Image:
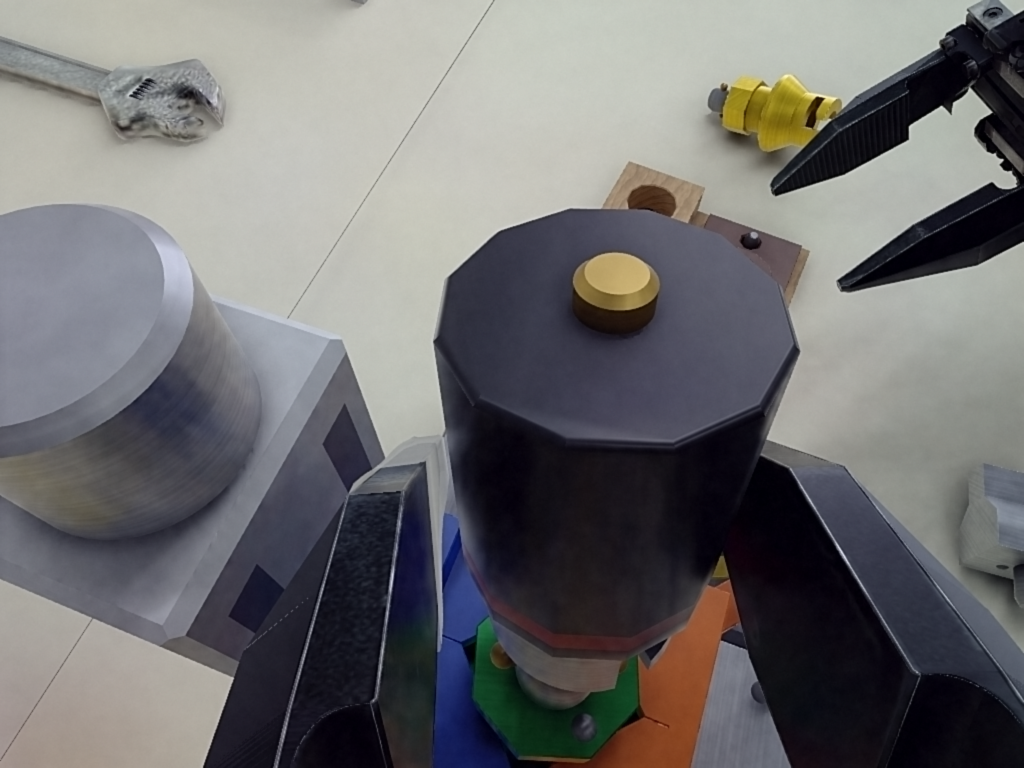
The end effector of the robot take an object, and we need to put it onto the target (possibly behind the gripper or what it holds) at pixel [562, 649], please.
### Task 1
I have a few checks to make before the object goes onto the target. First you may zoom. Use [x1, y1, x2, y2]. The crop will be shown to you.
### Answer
[400, 378, 790, 768]
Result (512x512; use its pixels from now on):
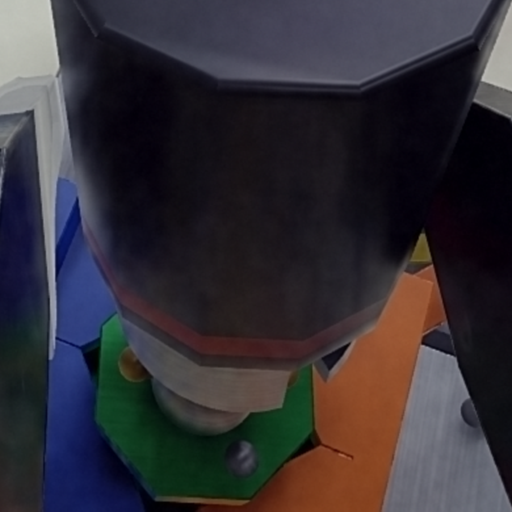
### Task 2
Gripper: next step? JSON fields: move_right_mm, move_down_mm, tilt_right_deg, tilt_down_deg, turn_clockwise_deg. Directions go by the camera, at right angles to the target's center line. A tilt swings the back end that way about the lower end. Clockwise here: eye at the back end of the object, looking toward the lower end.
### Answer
{"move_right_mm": -2.8, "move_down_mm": 6.9, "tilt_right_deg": 1, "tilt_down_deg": 12, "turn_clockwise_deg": 0}
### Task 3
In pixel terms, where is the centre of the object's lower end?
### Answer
(237, 286)
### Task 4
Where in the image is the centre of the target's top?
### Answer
(213, 355)
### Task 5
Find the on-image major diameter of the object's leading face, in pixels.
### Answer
250 px
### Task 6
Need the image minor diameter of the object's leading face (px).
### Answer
229 px
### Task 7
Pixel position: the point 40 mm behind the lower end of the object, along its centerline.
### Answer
(259, 87)
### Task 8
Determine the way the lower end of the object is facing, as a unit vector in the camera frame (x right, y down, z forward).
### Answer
[0.02, 0.67, 0.74]
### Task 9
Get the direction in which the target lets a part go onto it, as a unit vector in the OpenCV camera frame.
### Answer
[0.00, 0.49, 0.87]
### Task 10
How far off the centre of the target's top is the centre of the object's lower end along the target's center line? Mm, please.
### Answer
Unclear when looking along the axis: roughly 3 to 16 mm. A side view would help.
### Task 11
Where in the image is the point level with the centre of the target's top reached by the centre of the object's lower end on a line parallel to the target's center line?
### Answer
(233, 299)
